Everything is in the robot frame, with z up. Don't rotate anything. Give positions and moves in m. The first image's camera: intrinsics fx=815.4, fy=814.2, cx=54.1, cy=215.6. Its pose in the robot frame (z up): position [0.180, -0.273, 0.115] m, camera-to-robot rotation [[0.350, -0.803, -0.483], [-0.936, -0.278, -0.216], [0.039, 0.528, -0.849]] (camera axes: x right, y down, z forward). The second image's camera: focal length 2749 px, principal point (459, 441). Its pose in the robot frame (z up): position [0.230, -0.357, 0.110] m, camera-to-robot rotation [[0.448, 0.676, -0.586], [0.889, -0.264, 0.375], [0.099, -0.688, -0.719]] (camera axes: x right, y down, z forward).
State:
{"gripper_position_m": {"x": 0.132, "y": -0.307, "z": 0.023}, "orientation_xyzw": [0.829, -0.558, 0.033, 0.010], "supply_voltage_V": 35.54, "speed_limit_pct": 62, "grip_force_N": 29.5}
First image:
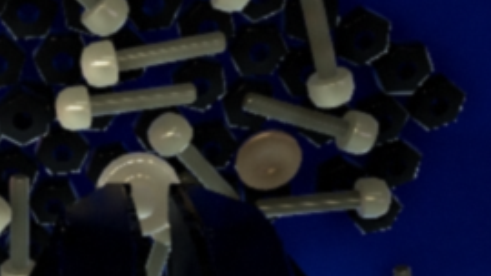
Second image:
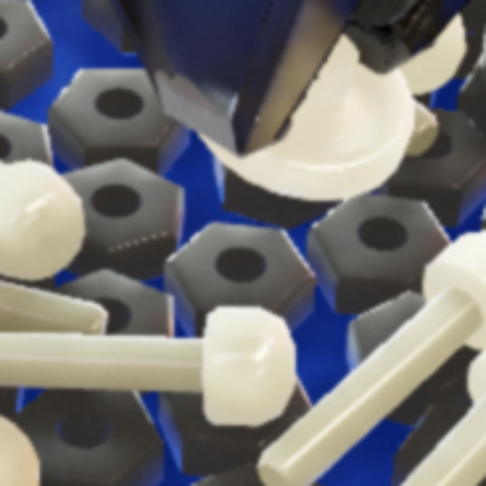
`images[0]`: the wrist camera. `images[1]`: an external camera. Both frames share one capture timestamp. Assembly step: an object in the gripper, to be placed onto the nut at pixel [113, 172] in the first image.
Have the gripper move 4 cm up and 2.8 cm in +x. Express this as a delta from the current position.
{"x": 0.028, "y": 0.000, "z": 0.040}
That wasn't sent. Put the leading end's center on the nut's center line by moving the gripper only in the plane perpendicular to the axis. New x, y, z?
{"x": 0.127, "y": -0.307, "z": 0.023}
